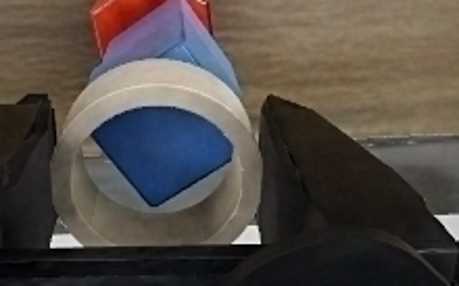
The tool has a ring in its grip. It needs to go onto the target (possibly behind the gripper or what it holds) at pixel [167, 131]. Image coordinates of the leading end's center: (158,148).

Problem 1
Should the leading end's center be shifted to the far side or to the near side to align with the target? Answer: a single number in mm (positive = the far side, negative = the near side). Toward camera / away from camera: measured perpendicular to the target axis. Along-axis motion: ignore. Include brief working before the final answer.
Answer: Leading end at (158,148), target at (167,131)
Gap along the axis ≈ 2.9 mm
Pushed straight on, it lands at (158,142)
Its miss has a component of 10.9 px to the far side
Scale that way ≈ 4.14 px/mm
Offset = 10.9 / 4.14 = 2.6 mm
=> -2.6
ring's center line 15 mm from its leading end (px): (157,184)
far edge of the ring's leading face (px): (156,228)
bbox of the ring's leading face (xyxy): [62, 57, 252, 228]
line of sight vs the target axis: 25°
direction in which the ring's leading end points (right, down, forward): [-0.05, -0.35, 0.93]
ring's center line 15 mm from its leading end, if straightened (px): (156,183)
